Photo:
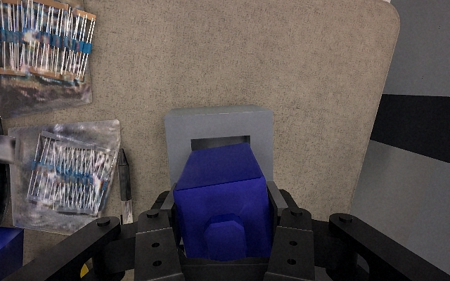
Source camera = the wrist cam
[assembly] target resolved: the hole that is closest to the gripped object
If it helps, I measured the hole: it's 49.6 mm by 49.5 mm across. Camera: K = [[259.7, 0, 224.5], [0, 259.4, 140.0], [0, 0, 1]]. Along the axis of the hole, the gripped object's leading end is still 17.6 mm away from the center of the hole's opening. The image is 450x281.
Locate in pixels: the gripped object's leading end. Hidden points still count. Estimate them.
(224, 173)
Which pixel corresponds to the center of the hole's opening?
(222, 165)
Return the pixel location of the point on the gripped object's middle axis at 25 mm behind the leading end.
(224, 185)
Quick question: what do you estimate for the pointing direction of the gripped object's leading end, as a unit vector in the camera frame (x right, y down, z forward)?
[-0.01, -0.20, 0.98]
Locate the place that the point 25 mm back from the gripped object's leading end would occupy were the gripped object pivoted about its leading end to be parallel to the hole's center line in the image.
(228, 185)
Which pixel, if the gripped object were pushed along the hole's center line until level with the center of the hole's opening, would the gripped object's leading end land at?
(221, 166)
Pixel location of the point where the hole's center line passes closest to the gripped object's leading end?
(224, 172)
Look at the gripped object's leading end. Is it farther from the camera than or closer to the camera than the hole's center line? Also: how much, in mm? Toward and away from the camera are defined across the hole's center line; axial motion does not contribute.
0.8 mm farther
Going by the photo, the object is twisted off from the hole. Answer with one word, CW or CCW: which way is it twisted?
CCW
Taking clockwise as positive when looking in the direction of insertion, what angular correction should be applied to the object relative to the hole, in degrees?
6°
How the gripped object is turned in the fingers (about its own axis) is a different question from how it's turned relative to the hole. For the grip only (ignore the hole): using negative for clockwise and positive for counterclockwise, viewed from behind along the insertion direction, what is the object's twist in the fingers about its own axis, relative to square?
8°
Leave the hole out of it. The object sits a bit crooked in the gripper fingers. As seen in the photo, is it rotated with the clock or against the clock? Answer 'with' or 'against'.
against
